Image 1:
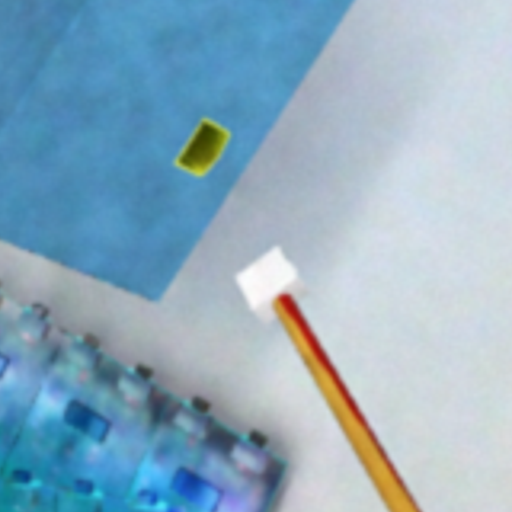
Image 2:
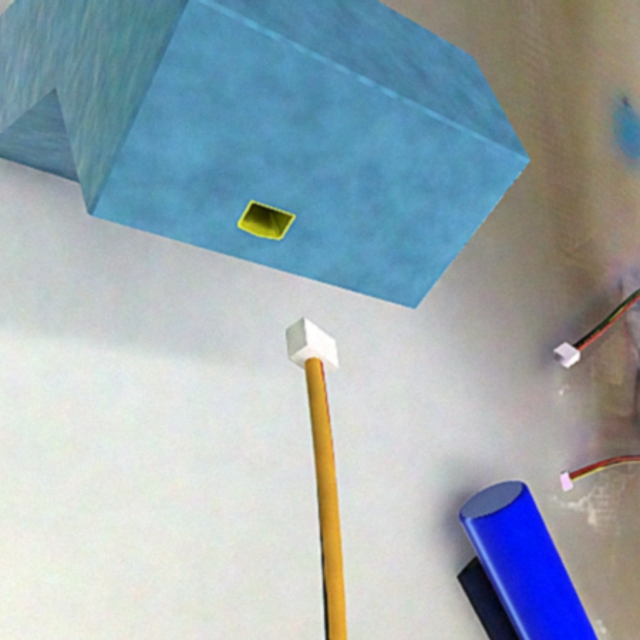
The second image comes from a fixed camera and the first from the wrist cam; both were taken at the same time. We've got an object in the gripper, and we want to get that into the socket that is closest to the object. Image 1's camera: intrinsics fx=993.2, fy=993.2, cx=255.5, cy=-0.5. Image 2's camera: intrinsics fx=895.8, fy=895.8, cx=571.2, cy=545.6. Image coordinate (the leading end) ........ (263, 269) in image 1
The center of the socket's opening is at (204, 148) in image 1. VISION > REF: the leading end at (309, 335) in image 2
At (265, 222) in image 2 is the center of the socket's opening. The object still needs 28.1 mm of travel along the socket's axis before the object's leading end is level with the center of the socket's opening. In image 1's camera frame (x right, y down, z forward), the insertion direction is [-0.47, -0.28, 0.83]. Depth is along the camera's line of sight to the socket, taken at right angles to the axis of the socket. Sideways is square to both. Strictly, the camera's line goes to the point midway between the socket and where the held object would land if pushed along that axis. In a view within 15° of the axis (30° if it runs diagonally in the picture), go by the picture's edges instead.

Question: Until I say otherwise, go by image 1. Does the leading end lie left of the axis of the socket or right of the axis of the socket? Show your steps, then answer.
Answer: Leading end at (263, 269), socket at (204, 148)
Gap along the axis ≈ 28.1 mm
Pushed straight in, it lands at (160, 159)
Its miss has a component of 38.7 px left
Scale that way ≈ 7.65 px/mm
Offset = 38.7 / 7.65 = 5.1 mm
So: left
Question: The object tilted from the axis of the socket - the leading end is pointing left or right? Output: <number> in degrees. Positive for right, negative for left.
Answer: 9
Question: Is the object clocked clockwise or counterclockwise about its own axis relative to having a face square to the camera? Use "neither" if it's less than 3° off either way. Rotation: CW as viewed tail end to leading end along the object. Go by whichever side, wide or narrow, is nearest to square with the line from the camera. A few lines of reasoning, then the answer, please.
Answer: Across its leading end, its midline runs from (242, 284) to (284, 253)
Square to the camera, that would run from (240, 282) to (285, 255)
So it's rolled about 7° counterclockwise
So: counterclockwise
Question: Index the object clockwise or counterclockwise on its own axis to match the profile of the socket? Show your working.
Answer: Across its leading end, its midline runs from (242, 284) to (284, 253)
Matched to the socket, that would run from (247, 288) to (279, 249)
So it's rolled about 19° clockwise
So: counterclockwise
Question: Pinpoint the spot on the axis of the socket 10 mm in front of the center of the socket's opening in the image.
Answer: (238, 181)
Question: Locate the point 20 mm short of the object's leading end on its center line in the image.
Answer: (341, 406)
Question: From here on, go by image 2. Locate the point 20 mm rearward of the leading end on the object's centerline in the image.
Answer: (335, 448)
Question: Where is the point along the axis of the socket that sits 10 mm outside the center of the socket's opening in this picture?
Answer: (283, 270)
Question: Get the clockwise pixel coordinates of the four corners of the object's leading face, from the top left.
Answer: (283, 331), (303, 315), (334, 339), (314, 354)
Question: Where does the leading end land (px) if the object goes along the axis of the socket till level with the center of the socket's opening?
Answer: (255, 187)
